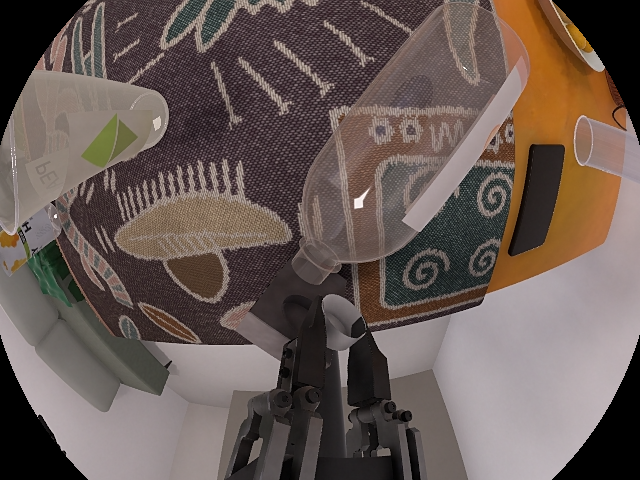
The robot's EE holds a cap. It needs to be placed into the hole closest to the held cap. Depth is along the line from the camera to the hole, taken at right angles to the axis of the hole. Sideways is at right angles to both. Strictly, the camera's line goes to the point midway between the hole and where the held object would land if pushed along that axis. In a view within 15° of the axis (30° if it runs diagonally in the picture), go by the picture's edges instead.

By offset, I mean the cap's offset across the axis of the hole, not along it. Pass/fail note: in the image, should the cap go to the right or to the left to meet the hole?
To the left
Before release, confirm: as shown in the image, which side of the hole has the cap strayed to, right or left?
Right
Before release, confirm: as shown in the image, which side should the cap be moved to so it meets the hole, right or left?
Left
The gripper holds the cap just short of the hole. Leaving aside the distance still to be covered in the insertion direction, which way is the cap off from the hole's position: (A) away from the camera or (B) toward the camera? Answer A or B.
B
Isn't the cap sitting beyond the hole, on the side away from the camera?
No
